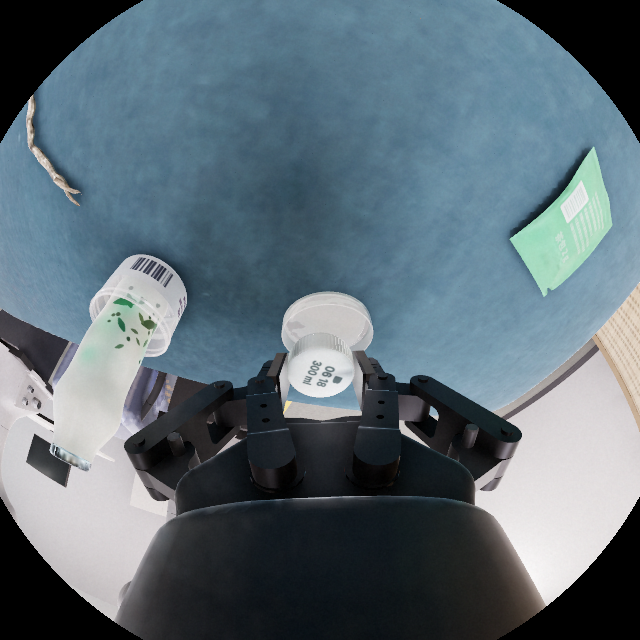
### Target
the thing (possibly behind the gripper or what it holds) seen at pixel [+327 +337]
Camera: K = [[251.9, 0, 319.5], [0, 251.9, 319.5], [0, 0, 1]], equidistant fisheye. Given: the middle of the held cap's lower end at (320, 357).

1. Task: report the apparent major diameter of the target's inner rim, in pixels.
89 px
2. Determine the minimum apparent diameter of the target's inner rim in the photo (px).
57 px
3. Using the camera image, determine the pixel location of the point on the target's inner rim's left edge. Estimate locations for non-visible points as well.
(283, 339)
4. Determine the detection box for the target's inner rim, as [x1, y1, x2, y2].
[282, 305, 371, 362]
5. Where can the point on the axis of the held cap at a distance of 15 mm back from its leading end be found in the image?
(320, 372)
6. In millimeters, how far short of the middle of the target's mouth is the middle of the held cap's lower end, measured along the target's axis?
11.0 mm
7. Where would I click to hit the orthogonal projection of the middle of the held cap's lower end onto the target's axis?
(328, 351)
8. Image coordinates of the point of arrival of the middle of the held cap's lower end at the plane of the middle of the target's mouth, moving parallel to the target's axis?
(320, 344)
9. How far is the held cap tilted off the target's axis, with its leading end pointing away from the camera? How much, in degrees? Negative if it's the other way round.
17
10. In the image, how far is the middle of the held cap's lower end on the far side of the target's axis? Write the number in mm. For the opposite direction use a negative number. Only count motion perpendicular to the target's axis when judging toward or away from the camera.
6.3
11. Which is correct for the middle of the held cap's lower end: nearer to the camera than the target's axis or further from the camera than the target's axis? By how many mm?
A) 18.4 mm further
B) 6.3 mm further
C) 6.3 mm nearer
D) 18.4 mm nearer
B
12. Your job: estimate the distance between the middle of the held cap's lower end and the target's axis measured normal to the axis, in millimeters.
8.1 mm
